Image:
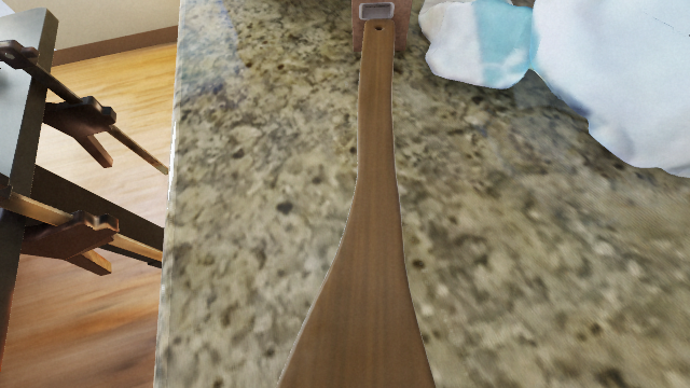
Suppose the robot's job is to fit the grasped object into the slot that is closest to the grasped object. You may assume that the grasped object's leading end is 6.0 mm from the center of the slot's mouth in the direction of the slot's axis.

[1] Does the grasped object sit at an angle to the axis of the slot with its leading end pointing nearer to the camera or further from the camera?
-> Further

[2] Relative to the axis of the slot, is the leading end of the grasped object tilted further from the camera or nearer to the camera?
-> Further

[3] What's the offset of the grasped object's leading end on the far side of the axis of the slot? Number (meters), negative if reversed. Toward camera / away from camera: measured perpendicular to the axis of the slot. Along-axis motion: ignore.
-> 0.0071

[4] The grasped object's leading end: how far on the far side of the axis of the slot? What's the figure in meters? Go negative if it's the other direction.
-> 0.0071

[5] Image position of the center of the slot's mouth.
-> (376, 11)

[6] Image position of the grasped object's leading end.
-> (379, 24)

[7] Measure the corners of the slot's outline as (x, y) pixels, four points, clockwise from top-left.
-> (360, 4), (392, 3), (391, 18), (361, 19)

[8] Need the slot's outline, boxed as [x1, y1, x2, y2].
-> [360, 3, 392, 19]

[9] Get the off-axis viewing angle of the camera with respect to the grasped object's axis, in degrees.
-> 22°

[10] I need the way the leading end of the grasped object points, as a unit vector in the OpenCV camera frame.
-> [0.09, -0.83, 0.55]

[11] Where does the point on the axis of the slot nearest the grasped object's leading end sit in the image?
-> (376, 15)

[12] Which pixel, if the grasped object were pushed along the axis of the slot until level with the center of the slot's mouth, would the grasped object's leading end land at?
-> (379, 20)

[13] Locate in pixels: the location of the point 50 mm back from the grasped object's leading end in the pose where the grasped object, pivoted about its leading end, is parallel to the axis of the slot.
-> (378, 62)
